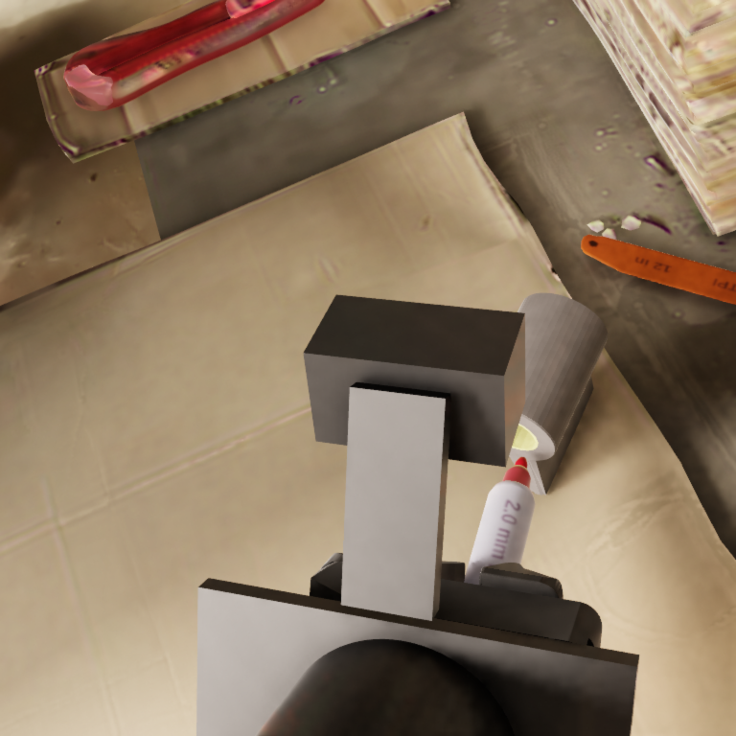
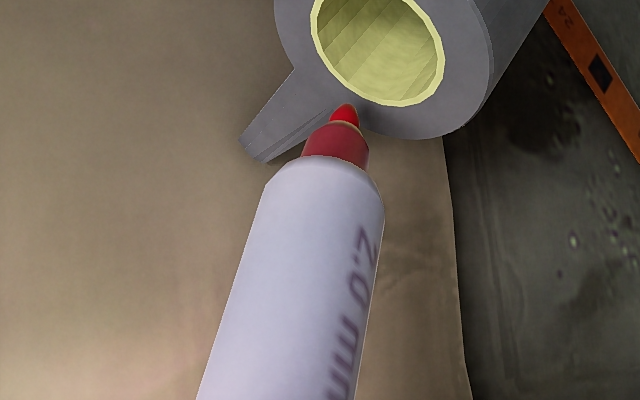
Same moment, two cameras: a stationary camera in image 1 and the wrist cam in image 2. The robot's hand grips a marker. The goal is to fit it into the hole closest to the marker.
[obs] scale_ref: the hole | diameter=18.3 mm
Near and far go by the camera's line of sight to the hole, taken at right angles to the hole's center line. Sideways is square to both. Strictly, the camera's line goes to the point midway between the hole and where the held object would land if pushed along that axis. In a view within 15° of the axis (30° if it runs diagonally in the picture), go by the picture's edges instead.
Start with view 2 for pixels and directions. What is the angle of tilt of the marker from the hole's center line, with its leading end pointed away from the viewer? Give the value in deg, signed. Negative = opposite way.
11

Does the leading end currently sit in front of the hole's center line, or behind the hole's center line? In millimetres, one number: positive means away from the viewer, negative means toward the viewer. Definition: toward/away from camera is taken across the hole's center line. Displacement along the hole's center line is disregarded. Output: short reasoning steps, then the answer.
View 2: leading end at [347, 108], hole at [375, 45]
View 1: leading end at [523, 458], hole at [510, 433]
Let g be the gap along the axis, d the offset away from view 2's camera, and s the offset to the right in view 2
s ≈ 2.5 mm
In view 2 it looks 9.2 mm out along the axis: 0.71 g + 0.71 d - 0.01 s = 9.2
In view 1 it looks 7.6 mm across the axis (right is positive): 0.57 d + 0.82 s = 7.6
Solving: g = 3.3 mm, d = 9.7 mm
=> 9.7

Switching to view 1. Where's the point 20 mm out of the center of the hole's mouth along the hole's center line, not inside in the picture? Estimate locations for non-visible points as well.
[486, 482]

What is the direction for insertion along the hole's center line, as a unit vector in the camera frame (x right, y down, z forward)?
[0.45, -0.79, 0.42]

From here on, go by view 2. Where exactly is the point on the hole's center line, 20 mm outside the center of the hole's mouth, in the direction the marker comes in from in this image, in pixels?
[299, 137]

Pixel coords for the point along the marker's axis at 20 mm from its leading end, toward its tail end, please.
[322, 211]

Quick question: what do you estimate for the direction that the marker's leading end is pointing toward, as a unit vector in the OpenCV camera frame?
[0.19, -0.74, 0.65]

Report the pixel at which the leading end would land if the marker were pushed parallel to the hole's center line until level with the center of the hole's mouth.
[358, 94]

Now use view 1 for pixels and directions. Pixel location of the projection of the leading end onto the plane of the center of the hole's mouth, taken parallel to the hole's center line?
[526, 450]

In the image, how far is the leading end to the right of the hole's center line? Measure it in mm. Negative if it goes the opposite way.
7.6

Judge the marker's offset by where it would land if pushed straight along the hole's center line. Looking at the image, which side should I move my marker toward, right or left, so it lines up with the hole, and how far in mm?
Left, 7.6 mm
